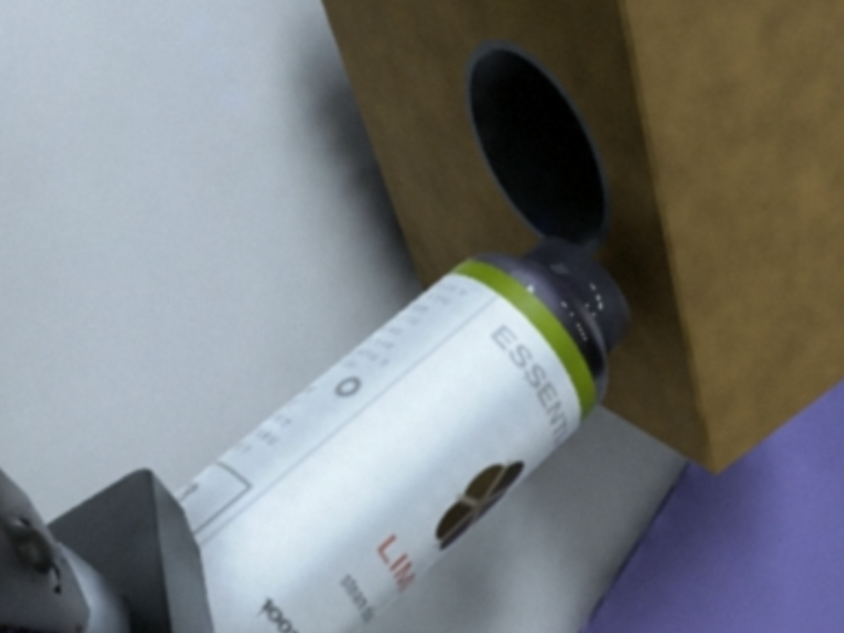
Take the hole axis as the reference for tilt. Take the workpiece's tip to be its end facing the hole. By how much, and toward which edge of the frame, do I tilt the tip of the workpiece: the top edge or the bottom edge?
8.1° toward the bottom edge
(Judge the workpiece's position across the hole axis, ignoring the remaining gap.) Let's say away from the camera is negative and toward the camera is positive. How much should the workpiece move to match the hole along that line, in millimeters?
-4.5 mm
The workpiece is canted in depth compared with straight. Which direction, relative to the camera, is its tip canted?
Away from the camera
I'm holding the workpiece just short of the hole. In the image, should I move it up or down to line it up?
up
